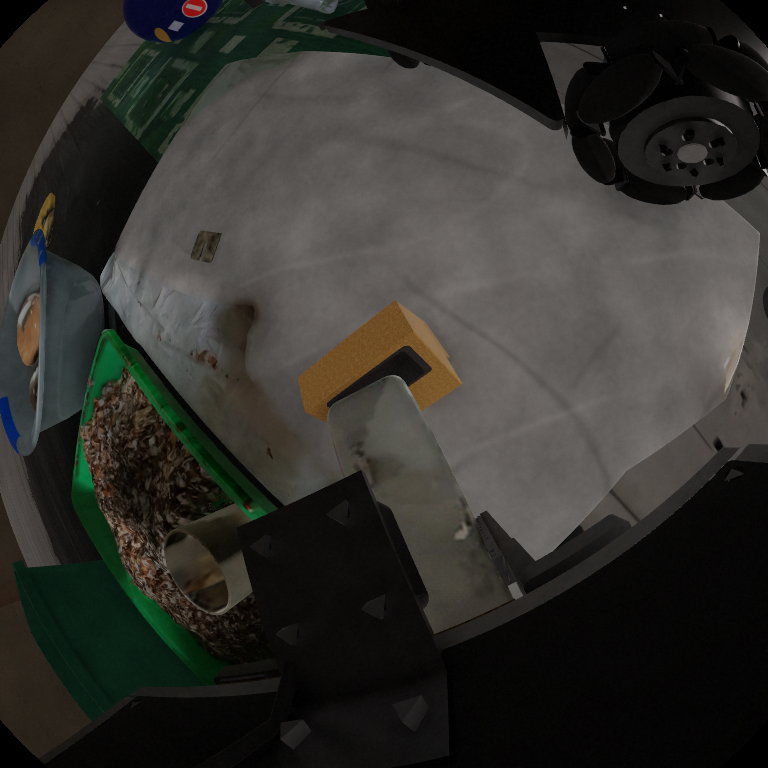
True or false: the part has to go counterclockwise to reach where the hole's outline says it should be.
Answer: True.
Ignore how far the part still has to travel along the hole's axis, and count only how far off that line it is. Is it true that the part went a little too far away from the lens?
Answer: Yes
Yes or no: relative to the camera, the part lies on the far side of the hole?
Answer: Yes
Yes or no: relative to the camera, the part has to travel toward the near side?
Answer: Yes
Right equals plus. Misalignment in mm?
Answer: -9 mm
